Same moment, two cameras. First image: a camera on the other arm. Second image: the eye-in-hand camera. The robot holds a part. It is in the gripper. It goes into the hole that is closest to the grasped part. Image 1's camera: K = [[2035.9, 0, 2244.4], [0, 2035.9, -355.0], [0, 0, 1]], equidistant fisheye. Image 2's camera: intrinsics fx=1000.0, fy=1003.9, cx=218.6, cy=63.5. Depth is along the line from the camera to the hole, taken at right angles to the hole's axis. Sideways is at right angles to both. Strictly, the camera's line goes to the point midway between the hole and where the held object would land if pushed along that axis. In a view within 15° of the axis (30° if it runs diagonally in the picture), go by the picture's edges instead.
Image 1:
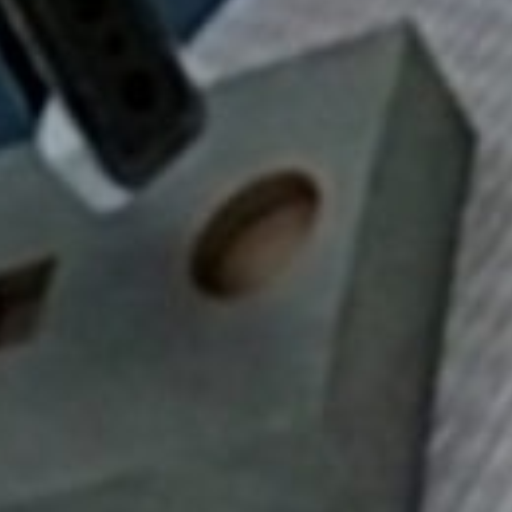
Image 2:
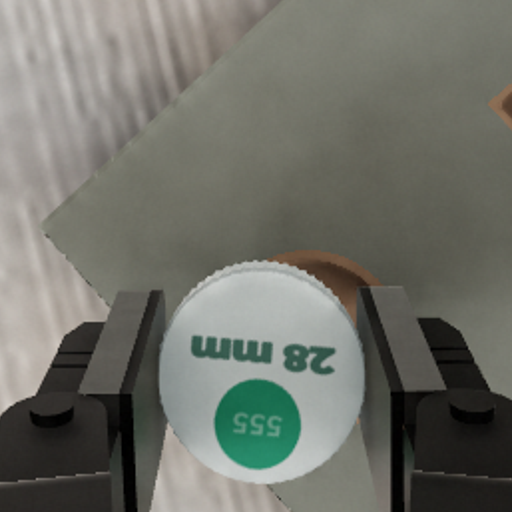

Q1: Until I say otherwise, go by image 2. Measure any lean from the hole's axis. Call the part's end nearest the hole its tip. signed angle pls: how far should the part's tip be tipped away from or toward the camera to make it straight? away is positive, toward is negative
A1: -15°
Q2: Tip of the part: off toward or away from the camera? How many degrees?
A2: Away, 15°
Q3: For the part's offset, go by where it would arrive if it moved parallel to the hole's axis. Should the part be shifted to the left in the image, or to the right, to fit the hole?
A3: It should be shifted to the right.
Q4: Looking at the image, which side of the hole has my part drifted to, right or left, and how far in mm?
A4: Left, 8 mm
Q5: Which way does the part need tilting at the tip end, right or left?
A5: Right
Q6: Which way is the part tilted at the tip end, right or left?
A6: Left
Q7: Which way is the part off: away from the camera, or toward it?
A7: toward
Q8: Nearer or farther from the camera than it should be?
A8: nearer
